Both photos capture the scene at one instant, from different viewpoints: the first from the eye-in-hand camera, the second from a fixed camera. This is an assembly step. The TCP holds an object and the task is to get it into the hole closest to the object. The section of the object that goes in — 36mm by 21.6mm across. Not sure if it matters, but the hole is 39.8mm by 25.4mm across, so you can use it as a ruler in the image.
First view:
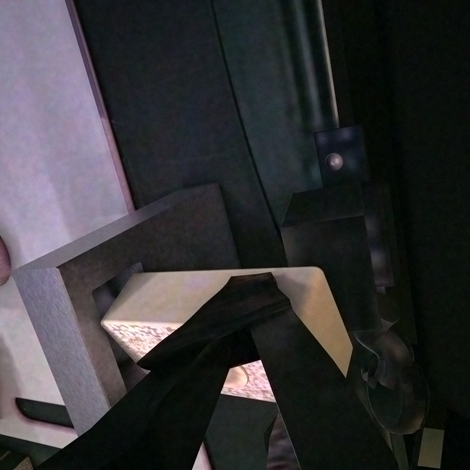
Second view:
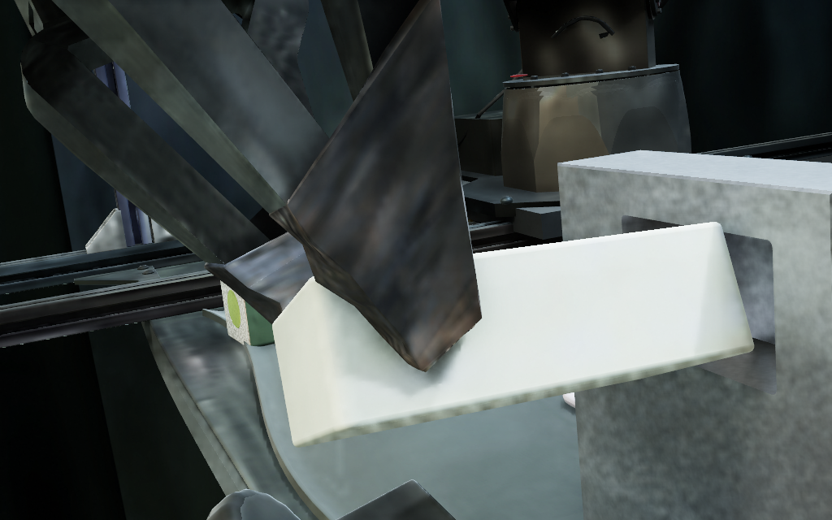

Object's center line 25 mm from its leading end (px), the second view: (557, 326)

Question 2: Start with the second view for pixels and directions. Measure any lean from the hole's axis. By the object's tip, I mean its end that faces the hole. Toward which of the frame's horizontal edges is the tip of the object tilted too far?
Toward the bottom edge

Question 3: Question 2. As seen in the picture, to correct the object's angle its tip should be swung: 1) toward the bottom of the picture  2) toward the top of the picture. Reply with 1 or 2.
2

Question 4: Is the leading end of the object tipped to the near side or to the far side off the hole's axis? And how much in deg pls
1° to the far side

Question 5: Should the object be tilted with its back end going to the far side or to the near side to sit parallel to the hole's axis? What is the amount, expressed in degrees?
1° to the far side
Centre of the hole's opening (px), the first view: (135, 327)
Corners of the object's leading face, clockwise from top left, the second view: (613, 270), (725, 219), (761, 349), (640, 379)

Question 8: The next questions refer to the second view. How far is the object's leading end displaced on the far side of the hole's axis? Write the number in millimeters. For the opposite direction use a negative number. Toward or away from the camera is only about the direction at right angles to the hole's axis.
2.0

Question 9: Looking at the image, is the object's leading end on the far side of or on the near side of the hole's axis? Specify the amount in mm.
2.0 mm to the far side
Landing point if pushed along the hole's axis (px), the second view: (686, 304)
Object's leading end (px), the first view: (142, 328)

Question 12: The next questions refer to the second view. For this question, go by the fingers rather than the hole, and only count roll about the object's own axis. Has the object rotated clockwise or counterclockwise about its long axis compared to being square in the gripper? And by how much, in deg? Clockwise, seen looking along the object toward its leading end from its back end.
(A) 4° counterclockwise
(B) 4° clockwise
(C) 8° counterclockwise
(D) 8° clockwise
C
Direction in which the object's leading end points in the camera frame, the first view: [-0.84, 0.07, 0.54]
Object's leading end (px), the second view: (679, 305)
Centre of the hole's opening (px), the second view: (691, 297)
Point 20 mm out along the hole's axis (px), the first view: (181, 327)
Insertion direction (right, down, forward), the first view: [-0.86, 0.09, 0.50]
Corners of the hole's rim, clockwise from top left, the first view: (90, 291), (140, 260), (171, 356), (129, 398)

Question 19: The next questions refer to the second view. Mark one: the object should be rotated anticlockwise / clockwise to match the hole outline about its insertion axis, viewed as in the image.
clockwise

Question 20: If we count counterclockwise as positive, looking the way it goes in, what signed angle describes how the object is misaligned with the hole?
23°
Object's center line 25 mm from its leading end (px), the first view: (199, 331)
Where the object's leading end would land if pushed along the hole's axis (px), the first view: (139, 328)
